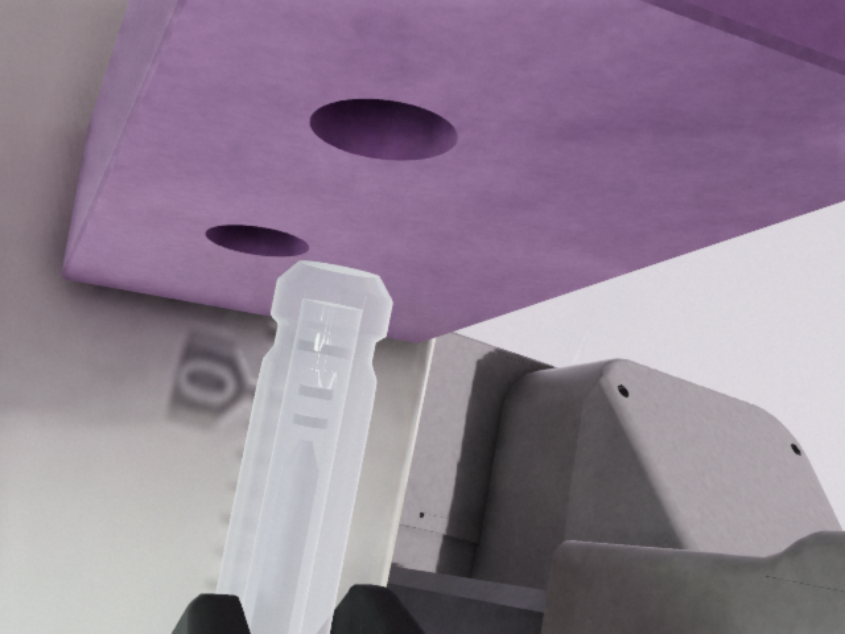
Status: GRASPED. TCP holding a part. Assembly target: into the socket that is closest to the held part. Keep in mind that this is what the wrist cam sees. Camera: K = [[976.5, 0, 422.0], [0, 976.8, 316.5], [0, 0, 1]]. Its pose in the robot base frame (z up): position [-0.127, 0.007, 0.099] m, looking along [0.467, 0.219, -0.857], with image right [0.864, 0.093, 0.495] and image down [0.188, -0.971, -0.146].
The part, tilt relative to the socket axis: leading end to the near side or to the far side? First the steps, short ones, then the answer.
If it were straight, the part would be seen about 75° from end-on
It's seen about 85° from end-on
Its rear end leans 85 - 75 = 10° to the far side, so its leading end points to the near side
=> near side
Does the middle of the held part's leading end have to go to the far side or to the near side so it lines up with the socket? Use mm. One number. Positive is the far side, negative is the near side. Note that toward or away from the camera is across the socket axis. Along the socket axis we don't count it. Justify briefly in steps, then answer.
Leading end at (339, 269), socket at (383, 131)
Gap along the axis ≈ 10.5 mm
Pushed straight in, it lands at (352, 154)
Its miss has a component of 26.3 px to the far side
Scale that way ≈ 4.54 px/mm
Offset = 26.3 / 4.54 = 5.8 mm
=> -5.8
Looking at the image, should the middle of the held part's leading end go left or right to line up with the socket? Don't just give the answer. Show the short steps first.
Leading end at (339, 269), socket at (383, 131)
Gap along the axis ≈ 10.5 mm
Pushed straight in, it lands at (352, 154)
Its miss has a component of 28.2 px left
Scale that way ≈ 11.82 px/mm
Offset = 28.2 / 11.82 = 2.4 mm
=> right
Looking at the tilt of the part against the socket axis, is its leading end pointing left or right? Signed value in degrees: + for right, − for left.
+5
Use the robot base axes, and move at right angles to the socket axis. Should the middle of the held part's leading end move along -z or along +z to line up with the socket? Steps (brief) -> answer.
Move right ≈ 2.4 mm, along [0.91, 0.00, 0.41]
Move to the far side ≈ -5.8 mm, along [0.41, 0.00, -0.91]
z: 2.4 × 0.41 + -5.8 × -0.91 = 6.3 mm
=> +z
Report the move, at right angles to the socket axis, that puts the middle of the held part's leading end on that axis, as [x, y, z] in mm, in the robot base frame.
[-0.2, 0.0, 6.3]
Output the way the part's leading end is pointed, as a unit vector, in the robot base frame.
[0.00, 0.98, 0.19]
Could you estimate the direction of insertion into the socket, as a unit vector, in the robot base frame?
[0.00, 1.00, 0.00]
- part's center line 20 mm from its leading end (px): (294, 501)
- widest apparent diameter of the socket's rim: 149 px
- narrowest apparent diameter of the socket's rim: 59 px
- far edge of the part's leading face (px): (340, 274)
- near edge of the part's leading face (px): (338, 264)
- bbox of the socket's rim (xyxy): [309, 98, 458, 160]
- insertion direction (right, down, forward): [0.09, -0.97, 0.22]
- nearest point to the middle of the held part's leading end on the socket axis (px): (370, 254)
